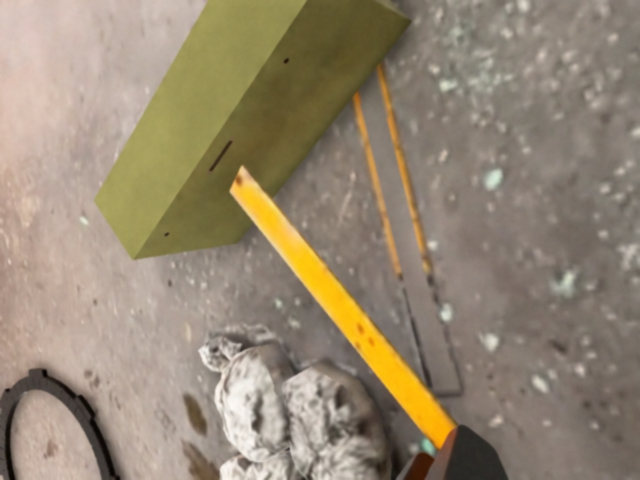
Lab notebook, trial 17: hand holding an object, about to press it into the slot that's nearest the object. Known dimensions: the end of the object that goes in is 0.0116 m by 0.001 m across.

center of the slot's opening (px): (220, 156)
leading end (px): (236, 177)
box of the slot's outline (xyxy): [209, 140, 232, 170]
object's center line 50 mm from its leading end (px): (343, 307)
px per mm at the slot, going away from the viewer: 1.7
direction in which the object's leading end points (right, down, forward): [-0.62, -0.73, 0.28]
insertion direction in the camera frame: [-0.59, -0.74, 0.30]
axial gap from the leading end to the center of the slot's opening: 8 mm
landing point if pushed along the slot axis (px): (221, 158)
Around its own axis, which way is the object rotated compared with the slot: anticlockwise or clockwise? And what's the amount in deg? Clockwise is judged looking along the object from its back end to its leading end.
anticlockwise, 14 deg
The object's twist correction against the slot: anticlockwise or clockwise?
The twist correction is clockwise.
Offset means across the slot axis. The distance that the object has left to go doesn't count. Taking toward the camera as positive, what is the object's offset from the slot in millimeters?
-1 mm
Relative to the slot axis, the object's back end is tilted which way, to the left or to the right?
right
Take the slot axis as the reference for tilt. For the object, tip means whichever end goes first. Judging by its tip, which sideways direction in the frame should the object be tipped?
Right
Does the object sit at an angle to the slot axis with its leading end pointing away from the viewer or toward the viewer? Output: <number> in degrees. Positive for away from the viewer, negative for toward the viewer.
-1
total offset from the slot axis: 1 mm
